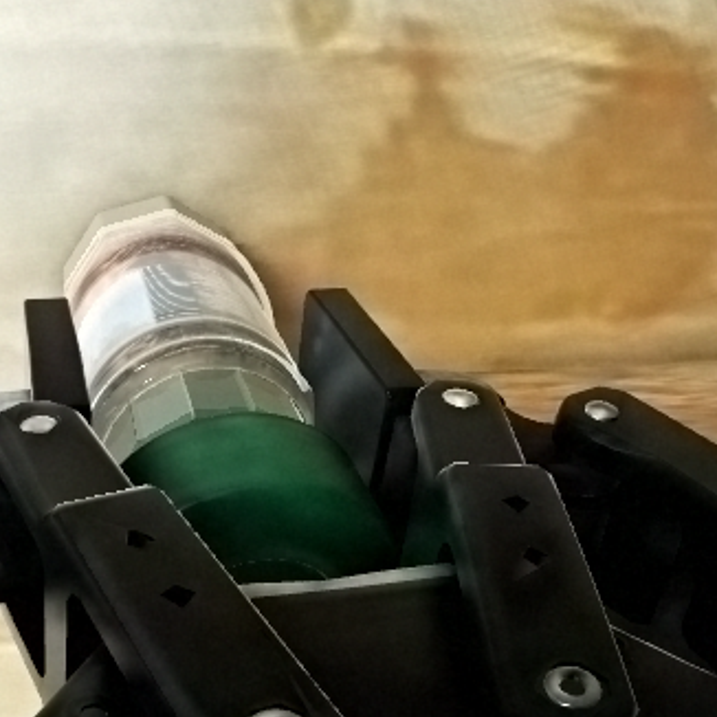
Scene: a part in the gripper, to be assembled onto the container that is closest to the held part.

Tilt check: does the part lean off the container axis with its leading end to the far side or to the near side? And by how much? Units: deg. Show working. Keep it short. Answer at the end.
Leading end at (226, 529)
10 mm back along its center line: (240, 577)
If it were straight, that would be at (237, 568)
The difference has a component of 9.5 px to the far side
At about 6.12 px/mm, that's 9.5 / 6.12 = 1.6 mm
Its rear end leans asin(1.6 / 10) = 9° that way, so its leading end points to the near side
=> near side, 9 degrees
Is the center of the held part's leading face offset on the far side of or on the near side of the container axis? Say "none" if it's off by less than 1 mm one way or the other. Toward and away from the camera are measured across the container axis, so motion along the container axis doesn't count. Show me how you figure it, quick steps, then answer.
Leading end at (226, 529), container at (221, 511)
Gap along the axis ≈ 8.5 mm
Pushed straight on, it lands at (217, 499)
Its miss has a component of 12.9 px to the near side
Scale that way ≈ 5.76 px/mm
Offset = 12.9 / 5.76 = 2.2 mm
=> near side
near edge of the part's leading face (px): (192, 419)
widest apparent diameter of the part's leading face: 285 px
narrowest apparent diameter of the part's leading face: 210 px
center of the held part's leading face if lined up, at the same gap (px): (230, 542)
